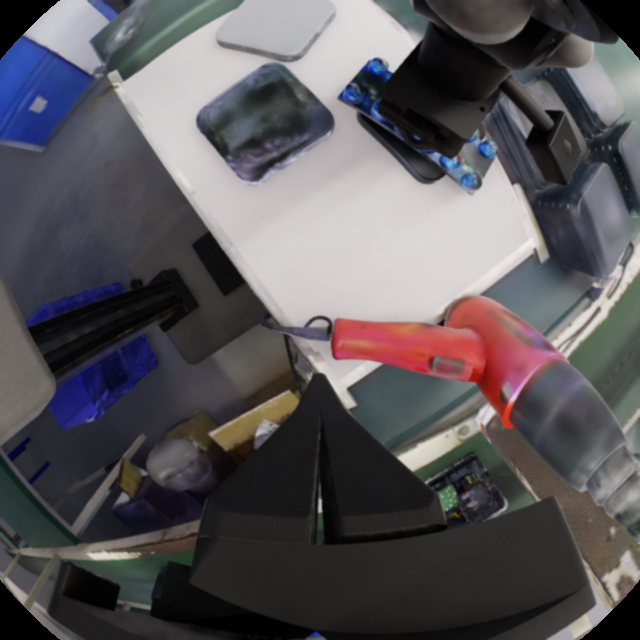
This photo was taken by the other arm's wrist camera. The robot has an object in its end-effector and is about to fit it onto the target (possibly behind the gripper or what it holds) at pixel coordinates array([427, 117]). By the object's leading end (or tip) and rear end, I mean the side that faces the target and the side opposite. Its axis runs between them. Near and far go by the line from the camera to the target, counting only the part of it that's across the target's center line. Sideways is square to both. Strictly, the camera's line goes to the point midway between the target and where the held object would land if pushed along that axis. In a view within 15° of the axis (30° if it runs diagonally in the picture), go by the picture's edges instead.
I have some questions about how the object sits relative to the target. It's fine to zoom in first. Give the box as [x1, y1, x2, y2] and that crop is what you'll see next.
[230, 0, 500, 270]
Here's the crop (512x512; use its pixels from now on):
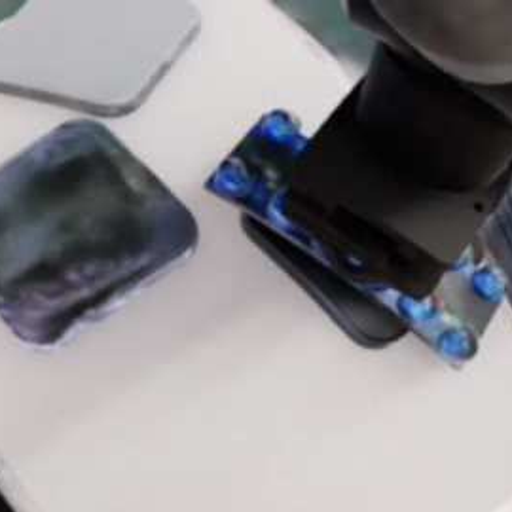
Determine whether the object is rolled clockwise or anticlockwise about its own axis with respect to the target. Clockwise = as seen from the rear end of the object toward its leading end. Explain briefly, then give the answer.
Across its leading end, its midline runs from (234, 151) to (479, 332)
Matched to the target, that would run from (253, 133) to (464, 352)
So it's rolled about 12° anticlockwise
So: Anticlockwise
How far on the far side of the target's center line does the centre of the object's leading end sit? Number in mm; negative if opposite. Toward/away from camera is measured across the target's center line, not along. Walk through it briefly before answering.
Leading end at (365, 236), target at (374, 223)
Gap along the axis ≈ 8.9 mm
Pushed straight on, it lands at (360, 241)
Its miss has a component of 23.5 px nearer to the camera
Scale that way ≈ 1.38 px/mm
Offset = 23.5 / 1.38 = 17.0 mm
So: -17.0
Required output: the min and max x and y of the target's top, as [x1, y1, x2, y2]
[230, 114, 495, 356]
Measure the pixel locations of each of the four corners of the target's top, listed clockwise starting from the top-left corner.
(230, 207), (361, 114), (495, 251), (382, 356)
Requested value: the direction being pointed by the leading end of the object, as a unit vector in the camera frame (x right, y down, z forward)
[-0.04, -0.29, 0.96]
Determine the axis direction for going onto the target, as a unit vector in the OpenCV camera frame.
[-0.01, -0.26, 0.97]
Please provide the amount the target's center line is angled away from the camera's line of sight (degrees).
34°
